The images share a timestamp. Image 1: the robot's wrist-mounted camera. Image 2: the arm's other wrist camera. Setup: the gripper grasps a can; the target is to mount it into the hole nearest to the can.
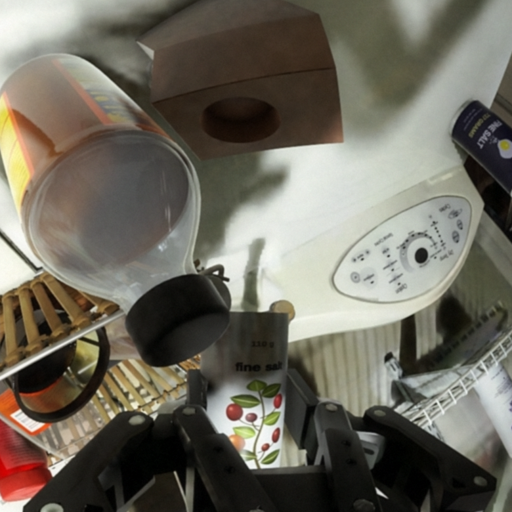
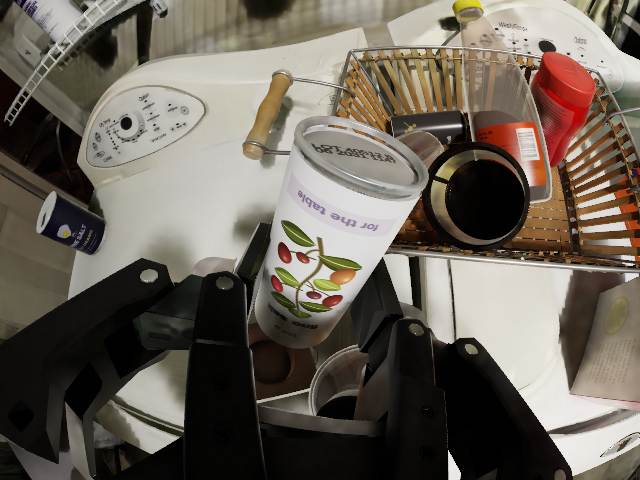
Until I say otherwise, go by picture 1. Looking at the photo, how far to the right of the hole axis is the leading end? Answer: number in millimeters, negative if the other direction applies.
-0.6
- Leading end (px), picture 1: (244, 311)
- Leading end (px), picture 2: (295, 311)
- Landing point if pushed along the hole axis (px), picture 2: (269, 358)
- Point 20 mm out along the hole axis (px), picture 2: (272, 352)
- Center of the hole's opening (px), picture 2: (269, 358)
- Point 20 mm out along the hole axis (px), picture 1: (242, 151)
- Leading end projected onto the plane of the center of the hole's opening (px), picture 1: (239, 122)
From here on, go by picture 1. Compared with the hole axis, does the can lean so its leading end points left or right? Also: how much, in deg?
Right, 1°
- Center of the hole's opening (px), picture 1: (240, 121)
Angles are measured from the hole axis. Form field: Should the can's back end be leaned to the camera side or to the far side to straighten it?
The back end should be leaned 7° to the camera side.
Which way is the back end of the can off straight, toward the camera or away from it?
Away from the camera, by 7°.
